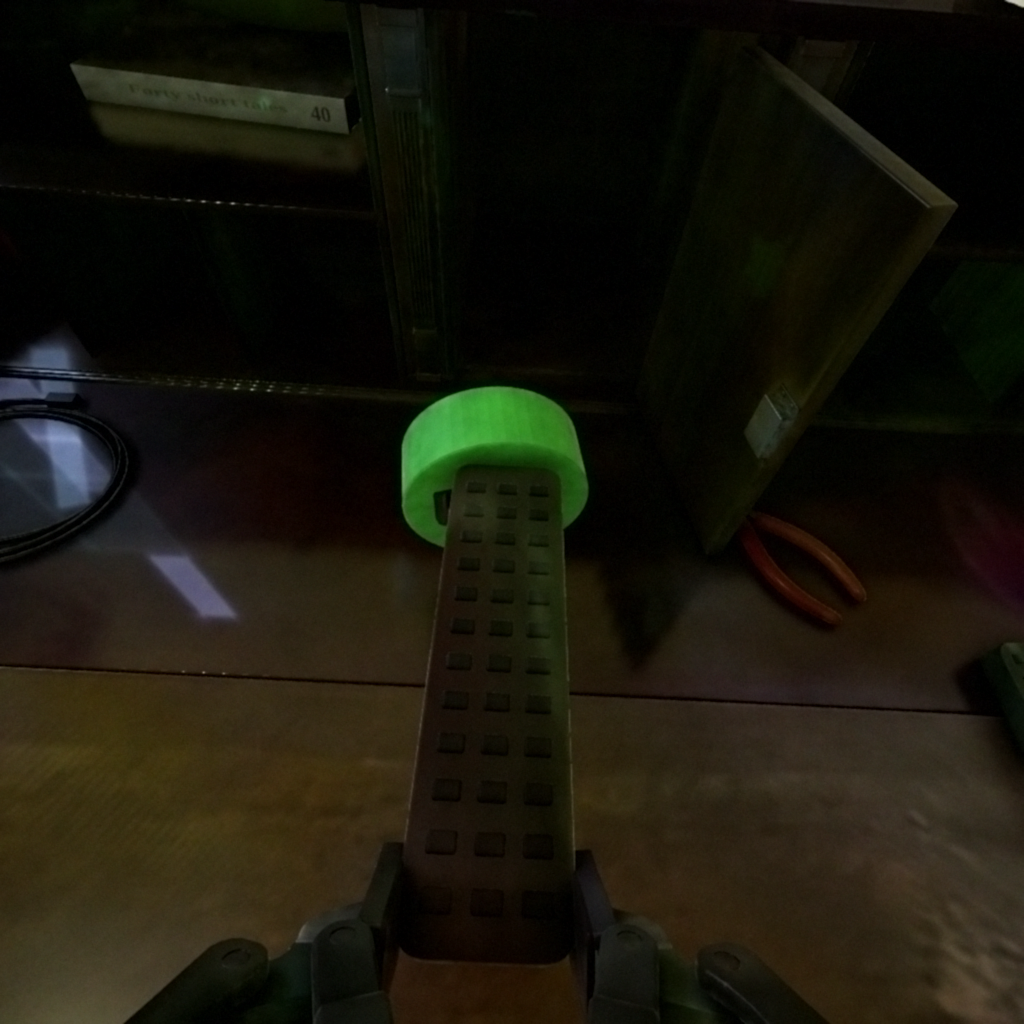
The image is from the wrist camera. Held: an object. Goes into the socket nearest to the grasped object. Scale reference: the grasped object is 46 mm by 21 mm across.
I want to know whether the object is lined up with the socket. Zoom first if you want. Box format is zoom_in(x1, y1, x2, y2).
zoom_in(190, 250, 800, 860)
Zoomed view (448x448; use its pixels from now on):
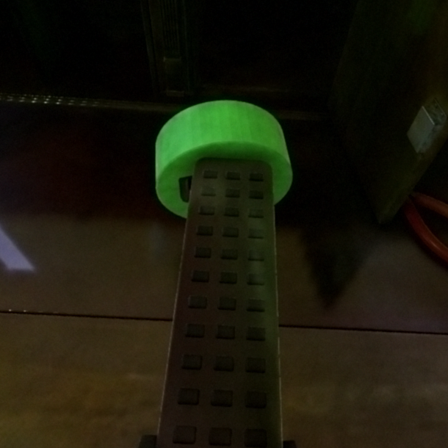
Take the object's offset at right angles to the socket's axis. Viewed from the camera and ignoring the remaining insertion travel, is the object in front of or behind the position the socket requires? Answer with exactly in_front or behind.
in_front
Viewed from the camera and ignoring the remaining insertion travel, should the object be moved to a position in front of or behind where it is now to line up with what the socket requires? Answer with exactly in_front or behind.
behind
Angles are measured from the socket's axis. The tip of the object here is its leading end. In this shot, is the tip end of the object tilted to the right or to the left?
It's tilted to the right.
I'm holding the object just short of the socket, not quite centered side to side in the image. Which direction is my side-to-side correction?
Leftward.
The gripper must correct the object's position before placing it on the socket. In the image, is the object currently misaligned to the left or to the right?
To the right
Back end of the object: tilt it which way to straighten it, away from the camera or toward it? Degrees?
Away from the camera, 7°
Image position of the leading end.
(233, 168)
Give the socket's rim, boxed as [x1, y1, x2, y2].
[185, 172, 265, 201]
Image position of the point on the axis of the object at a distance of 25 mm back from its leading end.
(231, 200)
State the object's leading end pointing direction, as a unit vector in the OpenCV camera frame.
[0.03, -0.76, 0.65]
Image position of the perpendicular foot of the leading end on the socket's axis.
(226, 193)
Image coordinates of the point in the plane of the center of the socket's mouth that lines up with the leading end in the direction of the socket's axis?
(232, 162)
